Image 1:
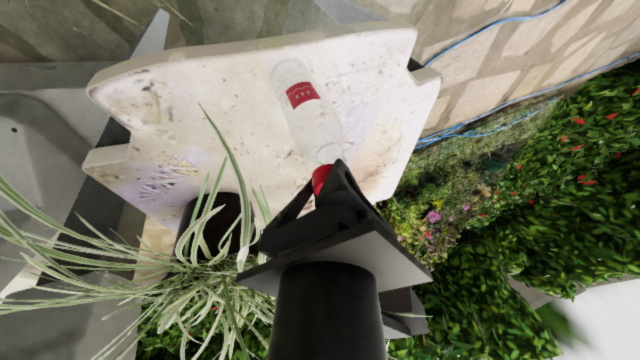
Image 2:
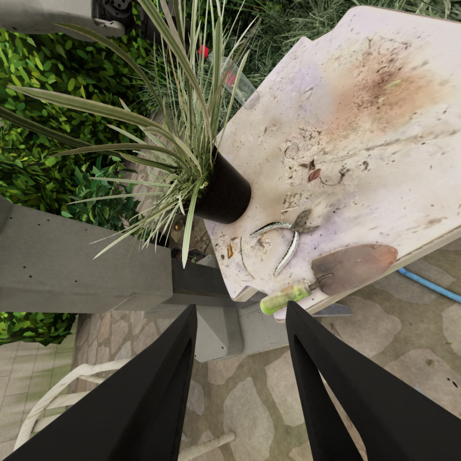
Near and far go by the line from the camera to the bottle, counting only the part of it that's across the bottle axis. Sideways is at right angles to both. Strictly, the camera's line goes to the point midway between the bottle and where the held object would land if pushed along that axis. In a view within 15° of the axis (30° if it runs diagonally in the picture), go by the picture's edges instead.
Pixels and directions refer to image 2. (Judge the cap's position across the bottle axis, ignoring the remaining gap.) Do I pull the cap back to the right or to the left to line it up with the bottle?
right
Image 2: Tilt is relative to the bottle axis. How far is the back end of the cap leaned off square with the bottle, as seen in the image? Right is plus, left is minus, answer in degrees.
-13°
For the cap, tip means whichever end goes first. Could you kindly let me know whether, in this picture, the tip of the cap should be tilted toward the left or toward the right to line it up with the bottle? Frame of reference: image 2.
The tip should be tilted toward the left.
